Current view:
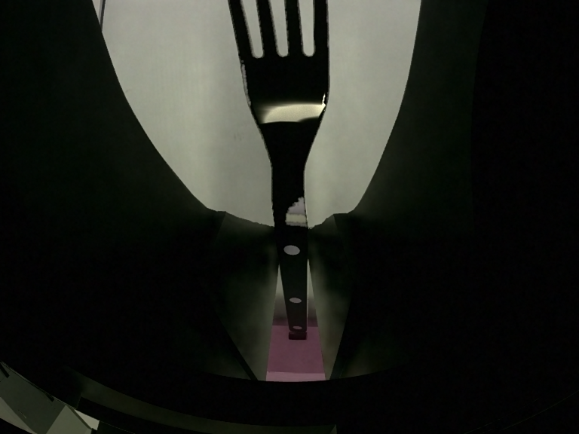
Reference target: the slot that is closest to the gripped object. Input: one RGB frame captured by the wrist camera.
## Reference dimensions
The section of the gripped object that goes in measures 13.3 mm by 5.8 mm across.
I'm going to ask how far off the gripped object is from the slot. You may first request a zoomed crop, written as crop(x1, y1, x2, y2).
crop(260, 280, 360, 380)
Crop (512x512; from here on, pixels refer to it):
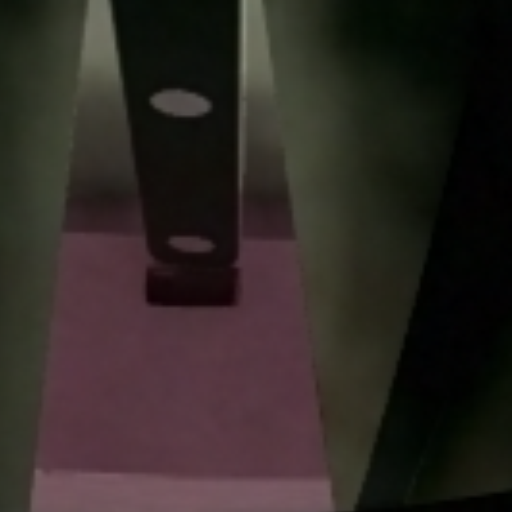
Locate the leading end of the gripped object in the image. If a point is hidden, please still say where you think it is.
(195, 253)
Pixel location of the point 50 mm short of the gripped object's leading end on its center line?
(186, 112)
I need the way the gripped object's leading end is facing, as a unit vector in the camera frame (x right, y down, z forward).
[0.05, 0.69, 0.73]
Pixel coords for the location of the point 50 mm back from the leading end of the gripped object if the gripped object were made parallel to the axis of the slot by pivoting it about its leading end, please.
(217, 78)
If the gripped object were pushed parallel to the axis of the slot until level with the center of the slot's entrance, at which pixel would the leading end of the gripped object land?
(191, 285)
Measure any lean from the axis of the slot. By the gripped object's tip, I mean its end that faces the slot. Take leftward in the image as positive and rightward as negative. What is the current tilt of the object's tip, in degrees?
-3.4°
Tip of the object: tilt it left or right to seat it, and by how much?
Left by 3.4°
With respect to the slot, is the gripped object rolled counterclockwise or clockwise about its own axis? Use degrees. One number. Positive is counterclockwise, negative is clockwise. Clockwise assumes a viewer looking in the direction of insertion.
-5.6
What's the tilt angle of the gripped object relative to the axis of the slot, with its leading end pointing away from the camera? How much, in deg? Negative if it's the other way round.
5.6
